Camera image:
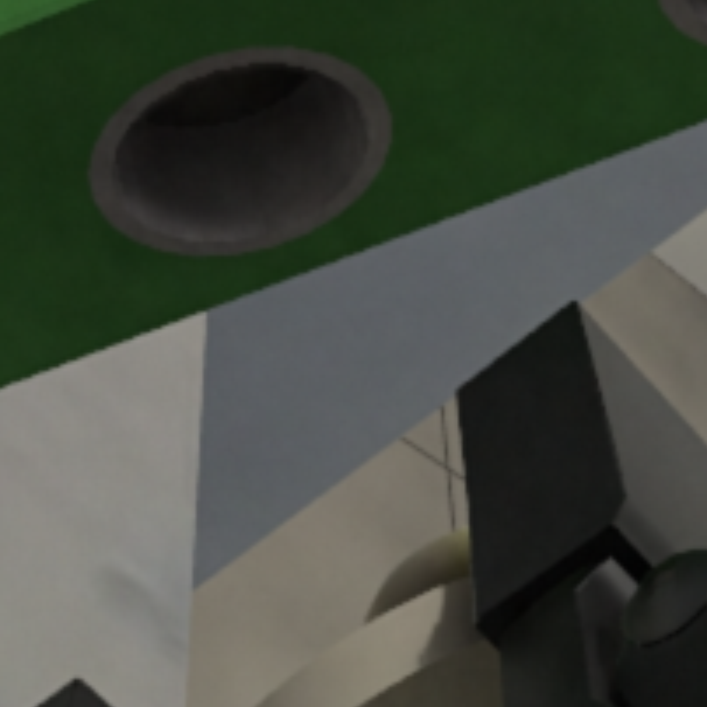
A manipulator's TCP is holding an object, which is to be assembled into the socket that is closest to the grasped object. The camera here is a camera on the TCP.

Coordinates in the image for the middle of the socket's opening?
x=242, y=156
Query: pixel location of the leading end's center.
x=451, y=563
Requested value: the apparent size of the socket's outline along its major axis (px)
264
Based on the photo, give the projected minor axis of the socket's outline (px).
170
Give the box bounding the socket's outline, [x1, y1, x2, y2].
[111, 64, 369, 242]
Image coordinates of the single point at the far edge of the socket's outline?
x=266, y=234
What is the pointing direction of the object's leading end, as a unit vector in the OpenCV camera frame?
[-0.36, -0.72, 0.59]
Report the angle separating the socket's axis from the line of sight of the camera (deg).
49.7
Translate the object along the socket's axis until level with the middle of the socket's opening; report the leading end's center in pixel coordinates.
x=343, y=205
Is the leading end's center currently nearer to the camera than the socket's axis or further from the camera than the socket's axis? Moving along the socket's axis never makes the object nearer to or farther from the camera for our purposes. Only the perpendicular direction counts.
Further
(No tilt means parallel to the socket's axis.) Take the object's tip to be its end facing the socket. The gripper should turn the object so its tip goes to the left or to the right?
So the tip goes to the right.
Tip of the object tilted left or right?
Left
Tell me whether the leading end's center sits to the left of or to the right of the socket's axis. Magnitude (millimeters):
4.9 mm right
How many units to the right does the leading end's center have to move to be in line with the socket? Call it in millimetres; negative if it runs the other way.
-4.9
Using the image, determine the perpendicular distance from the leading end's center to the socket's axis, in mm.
8.5
